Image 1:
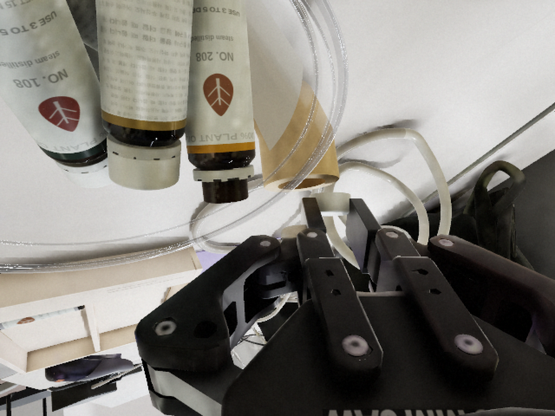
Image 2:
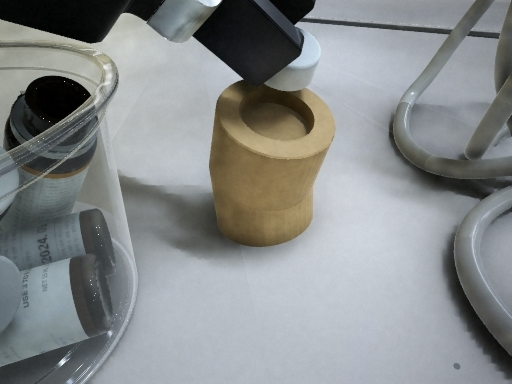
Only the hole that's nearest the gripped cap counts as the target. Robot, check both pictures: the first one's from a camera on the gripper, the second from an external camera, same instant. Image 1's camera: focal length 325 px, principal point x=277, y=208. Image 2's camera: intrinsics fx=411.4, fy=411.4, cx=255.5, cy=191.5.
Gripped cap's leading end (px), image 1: x=329, y=195
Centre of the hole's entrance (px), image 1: x=301, y=184
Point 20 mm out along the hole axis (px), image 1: x=306, y=220
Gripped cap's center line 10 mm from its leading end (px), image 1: x=330, y=214
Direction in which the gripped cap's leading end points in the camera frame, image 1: [0.00, -0.99, 0.12]
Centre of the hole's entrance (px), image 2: x=277, y=113
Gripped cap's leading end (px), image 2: x=282, y=68
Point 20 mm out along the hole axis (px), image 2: x=290, y=62
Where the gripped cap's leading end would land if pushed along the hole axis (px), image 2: x=277, y=87
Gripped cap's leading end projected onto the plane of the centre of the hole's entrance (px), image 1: x=327, y=180
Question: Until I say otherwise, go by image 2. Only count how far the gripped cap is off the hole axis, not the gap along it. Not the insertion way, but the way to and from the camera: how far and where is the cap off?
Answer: 14.1 mm too far from the camera
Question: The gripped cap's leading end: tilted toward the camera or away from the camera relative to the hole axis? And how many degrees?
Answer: 6.6° away
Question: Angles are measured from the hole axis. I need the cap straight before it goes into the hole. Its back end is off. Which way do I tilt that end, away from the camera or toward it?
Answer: Away from the camera.
